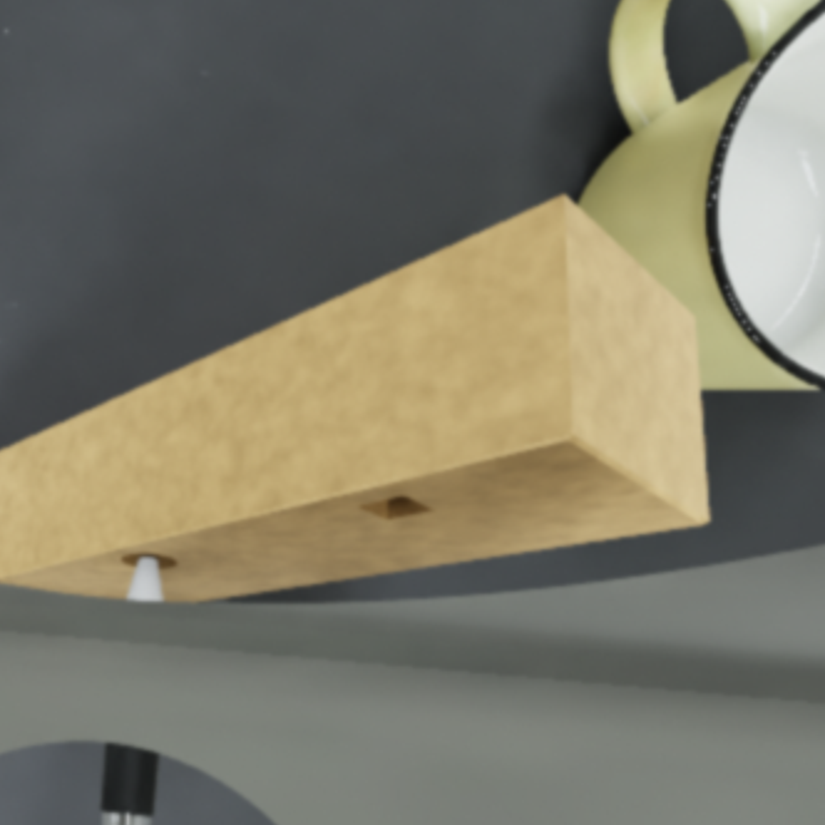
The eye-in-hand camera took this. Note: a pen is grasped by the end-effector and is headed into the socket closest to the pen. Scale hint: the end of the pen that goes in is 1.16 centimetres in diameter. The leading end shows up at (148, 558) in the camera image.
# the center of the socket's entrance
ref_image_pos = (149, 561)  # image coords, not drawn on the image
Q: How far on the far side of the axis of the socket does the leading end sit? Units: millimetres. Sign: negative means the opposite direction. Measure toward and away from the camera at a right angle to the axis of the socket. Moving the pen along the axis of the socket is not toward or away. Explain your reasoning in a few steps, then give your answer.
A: Leading end at (148, 558), socket at (149, 561)
Gap along the axis ≈ 0.3 mm
Pushed straight in, it lands at (148, 557)
Its miss has a component of 4.1 px toward the camera
Scale that way ≈ 1.21 px/mm
Offset = 4.1 / 1.21 = 3.4 mm
=> -3.4

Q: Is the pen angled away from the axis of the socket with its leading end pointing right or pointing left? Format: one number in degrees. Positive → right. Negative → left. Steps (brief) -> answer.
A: Leading end at (148, 558)
50 mm back along its center line: (128, 797)
If it were straight, that would be at (129, 797)
The difference has a component of 1.0 px left
At about 4.98 px/mm, that's 1.0 / 4.98 = 0.2 mm
Its rear end leans asin(0.2 / 50) = 0° that way
=> 0

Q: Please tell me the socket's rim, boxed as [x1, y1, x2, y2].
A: [121, 553, 177, 568]

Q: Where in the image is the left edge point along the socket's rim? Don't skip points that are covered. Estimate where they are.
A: (121, 559)

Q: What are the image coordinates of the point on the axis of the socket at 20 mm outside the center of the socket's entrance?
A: (142, 651)

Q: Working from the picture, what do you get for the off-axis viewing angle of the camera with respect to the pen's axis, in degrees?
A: 76

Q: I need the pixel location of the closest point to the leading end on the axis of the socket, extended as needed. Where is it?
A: (149, 562)
